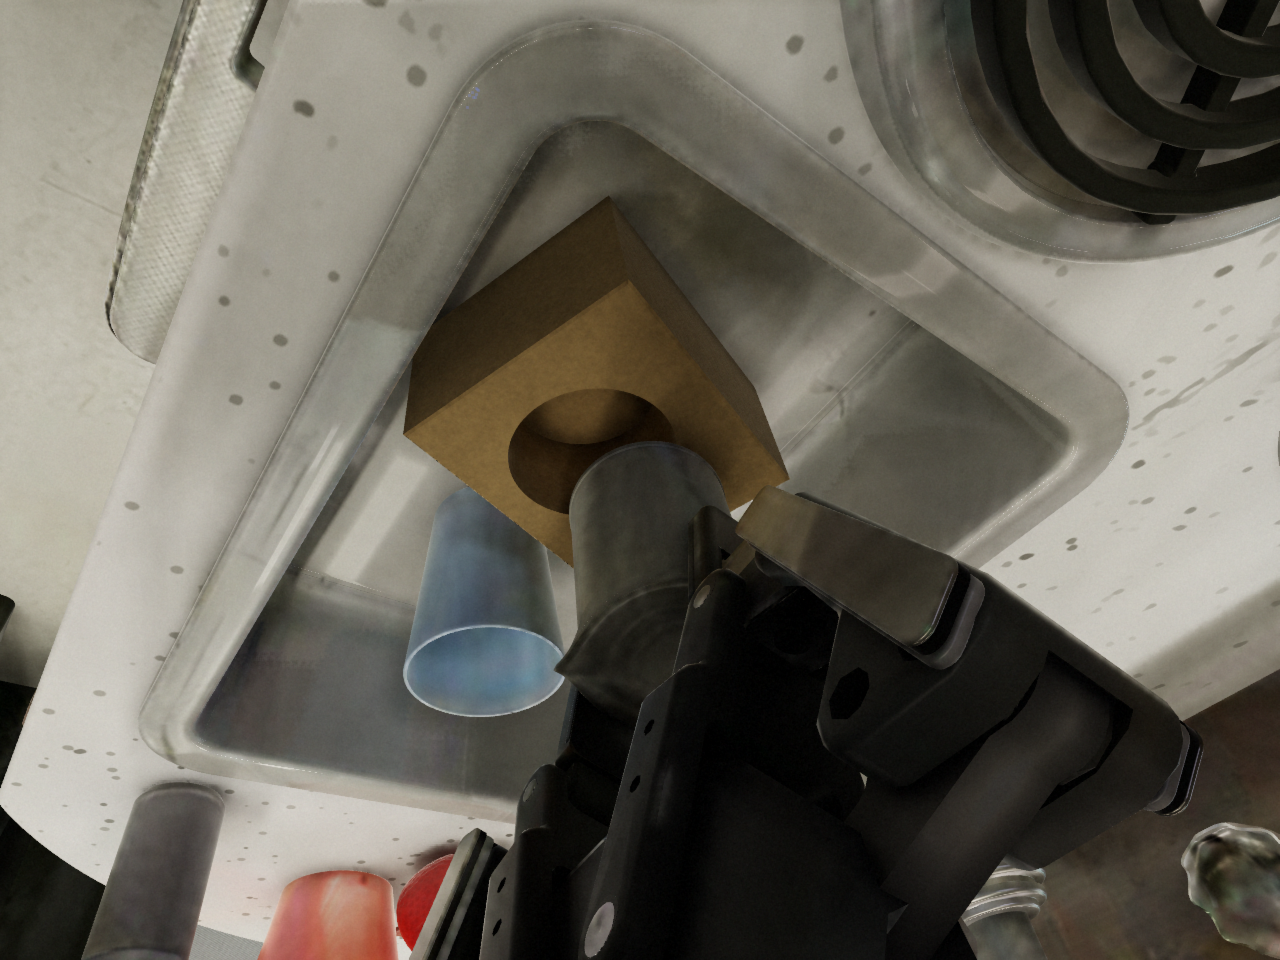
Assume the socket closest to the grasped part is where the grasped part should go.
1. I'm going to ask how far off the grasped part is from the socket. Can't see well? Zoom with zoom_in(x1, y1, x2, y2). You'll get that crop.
zoom_in(470, 320, 940, 790)
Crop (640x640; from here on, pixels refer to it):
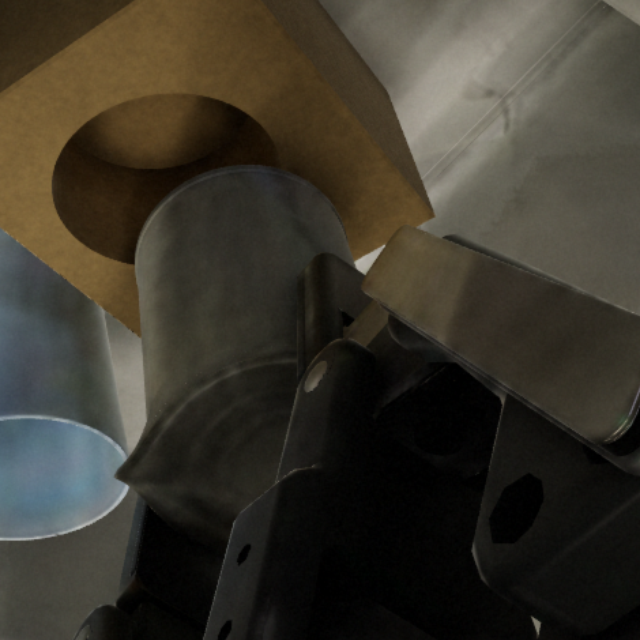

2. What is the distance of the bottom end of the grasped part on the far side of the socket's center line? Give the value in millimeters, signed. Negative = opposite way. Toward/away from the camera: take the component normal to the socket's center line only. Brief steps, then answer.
Leading end at (241, 259), socket at (168, 186)
Gap along the axis ≈ 9.1 mm
Pushed straight in, it lands at (236, 228)
Its miss has a component of 52.9 px farther from the camera
Scale that way ≈ 3.57 px/mm
Offset = 52.9 / 3.57 = 14.8 mm
Final answer: 14.8

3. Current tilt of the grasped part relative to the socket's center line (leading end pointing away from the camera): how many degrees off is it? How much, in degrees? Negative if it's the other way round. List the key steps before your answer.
If it were straight, the grasped part would be seen about 46° from end-on
It's seen about 32° from end-on
Its tail end leans 46 - 32 = 14° closer to the camera, so its leading end points farther from the camera
Final answer: 14

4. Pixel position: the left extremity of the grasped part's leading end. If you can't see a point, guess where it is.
(136, 276)

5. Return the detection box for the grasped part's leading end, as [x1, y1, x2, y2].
[135, 164, 347, 345]

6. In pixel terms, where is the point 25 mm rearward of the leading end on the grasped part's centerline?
(256, 331)

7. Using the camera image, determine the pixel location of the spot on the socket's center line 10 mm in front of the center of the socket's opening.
(172, 220)

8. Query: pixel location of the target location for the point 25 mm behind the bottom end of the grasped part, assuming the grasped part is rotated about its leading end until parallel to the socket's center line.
(259, 354)

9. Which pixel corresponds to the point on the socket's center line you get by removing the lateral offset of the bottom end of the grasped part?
(172, 217)
